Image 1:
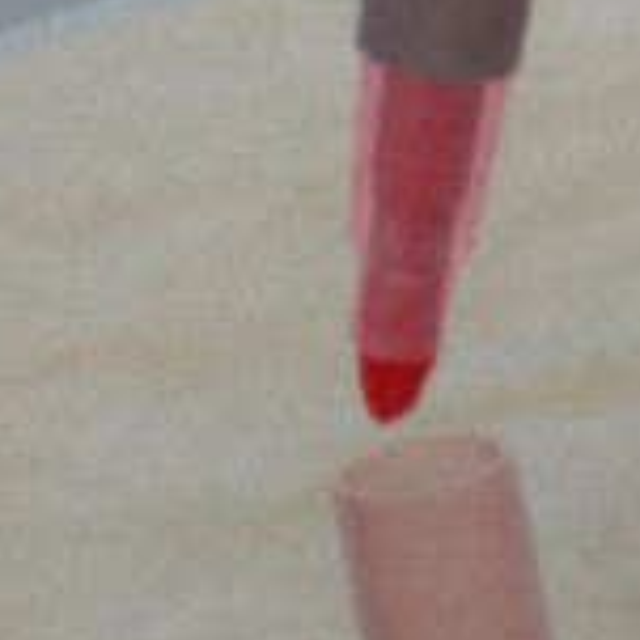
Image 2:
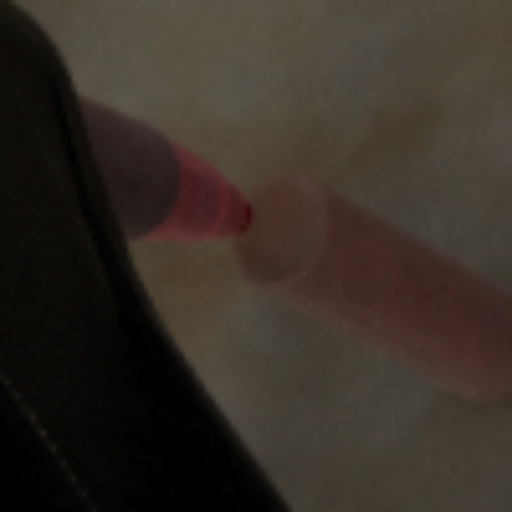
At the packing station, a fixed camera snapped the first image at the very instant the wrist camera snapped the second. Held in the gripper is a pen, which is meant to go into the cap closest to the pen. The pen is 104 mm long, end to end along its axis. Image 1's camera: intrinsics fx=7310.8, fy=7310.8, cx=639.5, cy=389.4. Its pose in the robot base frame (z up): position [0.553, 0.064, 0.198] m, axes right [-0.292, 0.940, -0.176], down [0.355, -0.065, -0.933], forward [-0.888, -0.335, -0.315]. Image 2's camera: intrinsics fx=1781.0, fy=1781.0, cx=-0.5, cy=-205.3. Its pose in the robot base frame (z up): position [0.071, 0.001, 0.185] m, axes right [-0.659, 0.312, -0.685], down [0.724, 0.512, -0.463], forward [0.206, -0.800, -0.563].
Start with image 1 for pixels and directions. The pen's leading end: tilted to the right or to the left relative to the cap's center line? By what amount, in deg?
18 deg left
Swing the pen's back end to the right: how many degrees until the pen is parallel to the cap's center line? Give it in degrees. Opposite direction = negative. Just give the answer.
-18
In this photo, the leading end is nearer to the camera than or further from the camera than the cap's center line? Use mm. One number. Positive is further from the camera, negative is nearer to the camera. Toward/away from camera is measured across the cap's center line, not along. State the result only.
-0.8
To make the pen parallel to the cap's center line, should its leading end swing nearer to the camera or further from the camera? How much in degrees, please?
4 deg nearer
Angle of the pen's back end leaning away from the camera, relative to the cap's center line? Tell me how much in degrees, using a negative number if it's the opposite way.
-4
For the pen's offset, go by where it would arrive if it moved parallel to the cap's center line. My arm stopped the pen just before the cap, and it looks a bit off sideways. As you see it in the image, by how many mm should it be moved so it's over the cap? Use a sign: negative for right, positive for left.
-1.9 mm
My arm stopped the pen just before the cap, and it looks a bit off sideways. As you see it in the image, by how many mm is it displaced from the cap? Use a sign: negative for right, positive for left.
+1.9 mm
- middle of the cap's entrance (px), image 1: (421, 464)
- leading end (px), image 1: (384, 423)
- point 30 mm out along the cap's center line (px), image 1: (337, 42)
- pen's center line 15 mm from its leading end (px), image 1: (415, 214)
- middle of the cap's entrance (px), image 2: (279, 229)
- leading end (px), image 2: (241, 217)
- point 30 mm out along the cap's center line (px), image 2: (87, 125)
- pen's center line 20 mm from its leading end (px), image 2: (155, 190)
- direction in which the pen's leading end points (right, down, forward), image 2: [0.51, 0.32, 0.80]
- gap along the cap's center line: 3.7 mm
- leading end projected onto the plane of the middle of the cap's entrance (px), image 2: (263, 229)
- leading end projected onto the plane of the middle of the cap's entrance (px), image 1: (394, 473)
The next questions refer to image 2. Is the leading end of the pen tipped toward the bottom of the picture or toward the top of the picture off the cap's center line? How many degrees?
5 deg up
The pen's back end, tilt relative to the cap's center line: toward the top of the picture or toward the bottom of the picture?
down
